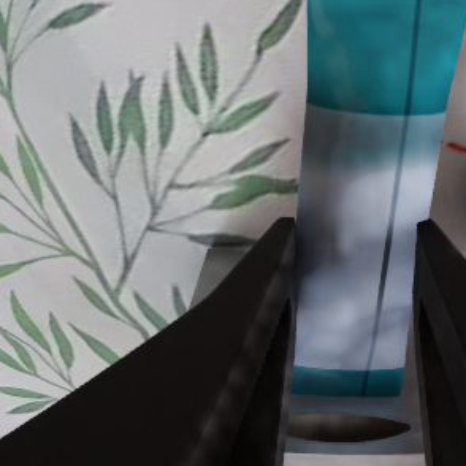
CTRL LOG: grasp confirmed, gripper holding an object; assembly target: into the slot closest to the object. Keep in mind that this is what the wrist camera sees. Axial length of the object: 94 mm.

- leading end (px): [341, 395]
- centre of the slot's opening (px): [338, 428]
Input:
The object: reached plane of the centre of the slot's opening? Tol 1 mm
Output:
yes
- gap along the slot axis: 1 mm
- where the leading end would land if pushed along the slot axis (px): [341, 397]
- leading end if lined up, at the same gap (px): [338, 425]
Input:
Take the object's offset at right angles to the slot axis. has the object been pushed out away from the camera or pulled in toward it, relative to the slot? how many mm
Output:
pushed out away from the camera, 10 mm
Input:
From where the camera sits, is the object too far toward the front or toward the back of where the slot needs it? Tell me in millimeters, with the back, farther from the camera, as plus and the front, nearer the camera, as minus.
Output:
+10 mm
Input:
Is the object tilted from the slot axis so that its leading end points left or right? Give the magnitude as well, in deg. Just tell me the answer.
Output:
1 deg left
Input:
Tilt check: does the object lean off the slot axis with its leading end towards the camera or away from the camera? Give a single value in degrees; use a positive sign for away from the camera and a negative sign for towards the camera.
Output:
4
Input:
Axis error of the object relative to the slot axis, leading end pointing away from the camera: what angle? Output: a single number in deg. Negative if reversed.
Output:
4
